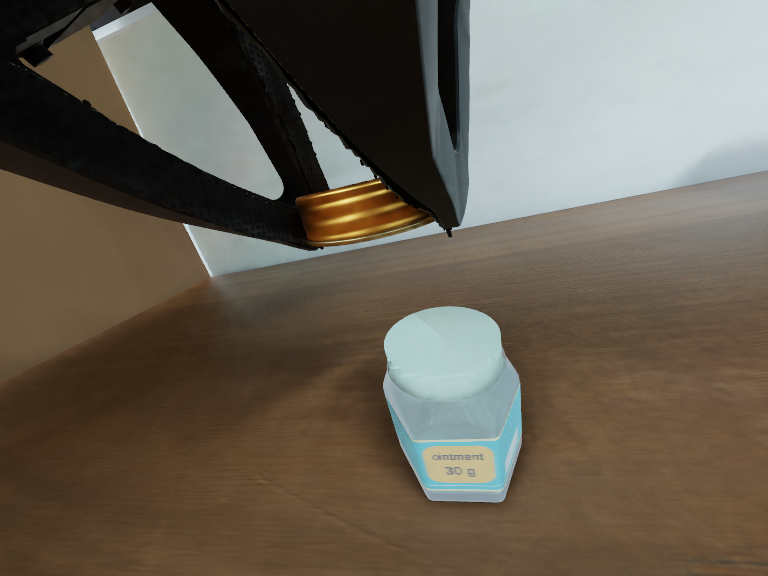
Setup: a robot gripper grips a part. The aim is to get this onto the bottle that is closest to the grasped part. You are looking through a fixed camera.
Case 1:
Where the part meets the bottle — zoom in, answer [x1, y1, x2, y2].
[210, 60, 530, 380]
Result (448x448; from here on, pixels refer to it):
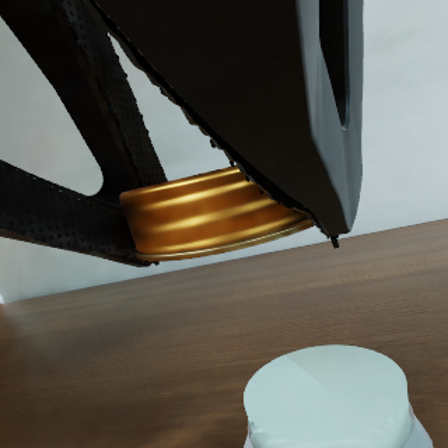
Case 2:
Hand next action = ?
Shift the part 11.0 mm to the right and 6.6 mm toward the viewer. Then slide it straight on.
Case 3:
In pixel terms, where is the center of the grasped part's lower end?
(234, 229)
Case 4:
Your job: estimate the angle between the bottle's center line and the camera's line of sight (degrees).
56°
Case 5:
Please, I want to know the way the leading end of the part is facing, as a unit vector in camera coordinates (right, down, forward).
[0.21, 0.90, 0.39]
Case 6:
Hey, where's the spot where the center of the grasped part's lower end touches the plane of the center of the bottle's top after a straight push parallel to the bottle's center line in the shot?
(269, 376)
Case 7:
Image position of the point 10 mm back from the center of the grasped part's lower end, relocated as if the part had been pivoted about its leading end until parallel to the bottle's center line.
(222, 177)
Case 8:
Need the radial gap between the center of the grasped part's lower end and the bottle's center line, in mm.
12.8 mm
